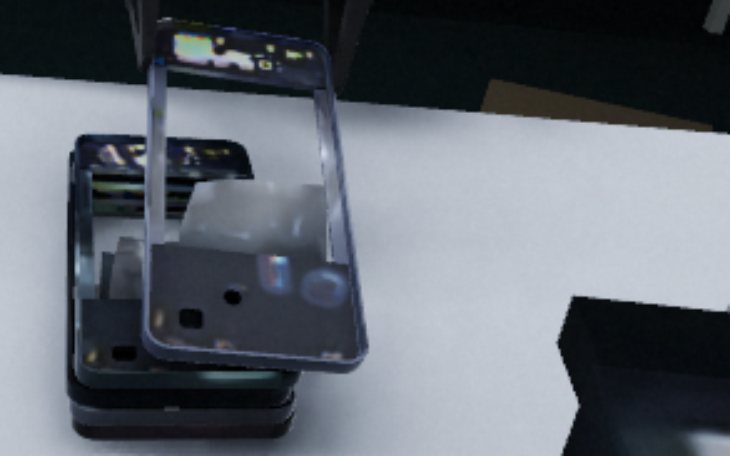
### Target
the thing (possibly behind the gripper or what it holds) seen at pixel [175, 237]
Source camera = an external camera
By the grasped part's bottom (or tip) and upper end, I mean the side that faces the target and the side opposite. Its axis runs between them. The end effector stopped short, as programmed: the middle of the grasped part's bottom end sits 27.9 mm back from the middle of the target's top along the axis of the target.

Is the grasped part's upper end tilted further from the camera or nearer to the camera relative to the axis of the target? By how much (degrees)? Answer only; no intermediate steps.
17° nearer
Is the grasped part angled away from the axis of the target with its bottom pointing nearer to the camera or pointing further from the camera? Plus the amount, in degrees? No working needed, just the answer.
17° further
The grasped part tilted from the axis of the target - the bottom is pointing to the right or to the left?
Left
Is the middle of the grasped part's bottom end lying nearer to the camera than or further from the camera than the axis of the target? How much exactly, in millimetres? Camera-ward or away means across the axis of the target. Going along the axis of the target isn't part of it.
0 mm
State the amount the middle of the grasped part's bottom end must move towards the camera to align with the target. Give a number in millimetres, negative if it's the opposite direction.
0
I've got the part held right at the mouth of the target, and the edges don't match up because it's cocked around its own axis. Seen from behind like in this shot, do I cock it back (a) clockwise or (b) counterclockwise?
b
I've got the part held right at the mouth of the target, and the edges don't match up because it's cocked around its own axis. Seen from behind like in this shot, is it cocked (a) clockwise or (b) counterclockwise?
a
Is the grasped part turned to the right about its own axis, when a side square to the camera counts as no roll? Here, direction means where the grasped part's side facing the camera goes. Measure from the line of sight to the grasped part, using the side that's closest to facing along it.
Yes
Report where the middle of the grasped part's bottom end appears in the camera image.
(245, 184)
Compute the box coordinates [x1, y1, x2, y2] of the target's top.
[73, 132, 310, 376]
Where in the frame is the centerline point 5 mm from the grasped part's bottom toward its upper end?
(248, 175)
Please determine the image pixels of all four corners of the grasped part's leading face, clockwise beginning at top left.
(149, 28), (324, 55), (365, 377), (139, 359)
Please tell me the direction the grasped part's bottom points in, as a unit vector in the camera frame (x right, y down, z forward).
[-0.26, 0.66, 0.71]
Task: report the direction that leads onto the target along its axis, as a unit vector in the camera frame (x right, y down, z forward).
[-0.15, 0.86, 0.49]
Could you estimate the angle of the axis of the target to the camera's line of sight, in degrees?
57
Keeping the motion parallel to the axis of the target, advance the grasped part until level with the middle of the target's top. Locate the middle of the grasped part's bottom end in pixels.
(236, 245)
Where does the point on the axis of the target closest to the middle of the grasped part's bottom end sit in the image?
(182, 176)
